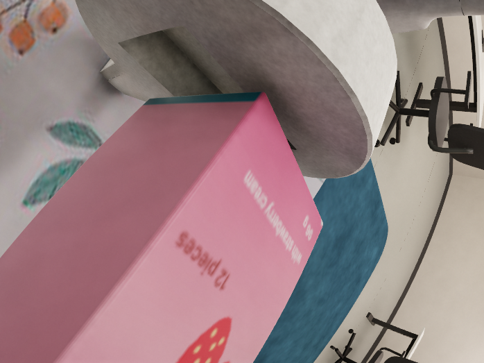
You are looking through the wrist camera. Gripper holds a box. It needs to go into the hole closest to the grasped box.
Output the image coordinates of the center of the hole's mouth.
(201, 93)

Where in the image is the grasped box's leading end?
(237, 161)

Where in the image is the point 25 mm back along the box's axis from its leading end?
(190, 227)

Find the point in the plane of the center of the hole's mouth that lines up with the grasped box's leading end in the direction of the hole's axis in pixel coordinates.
(257, 127)

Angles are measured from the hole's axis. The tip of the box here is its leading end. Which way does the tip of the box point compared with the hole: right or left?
Right

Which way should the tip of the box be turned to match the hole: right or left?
Left

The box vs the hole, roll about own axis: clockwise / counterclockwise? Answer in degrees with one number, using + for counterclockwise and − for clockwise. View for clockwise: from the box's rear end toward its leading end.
-2

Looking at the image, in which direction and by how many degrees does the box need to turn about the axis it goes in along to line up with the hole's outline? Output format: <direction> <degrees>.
counterclockwise 2

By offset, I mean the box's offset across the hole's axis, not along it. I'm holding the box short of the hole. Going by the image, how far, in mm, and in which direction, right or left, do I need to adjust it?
20.7 mm, left

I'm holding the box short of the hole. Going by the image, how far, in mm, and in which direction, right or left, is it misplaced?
20.7 mm, right

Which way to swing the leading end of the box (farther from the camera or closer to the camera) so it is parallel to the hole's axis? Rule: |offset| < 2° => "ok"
Closer

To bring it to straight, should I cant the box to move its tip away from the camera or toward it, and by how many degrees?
Tip toward the camera, 19°

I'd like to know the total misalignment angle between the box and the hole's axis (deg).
20
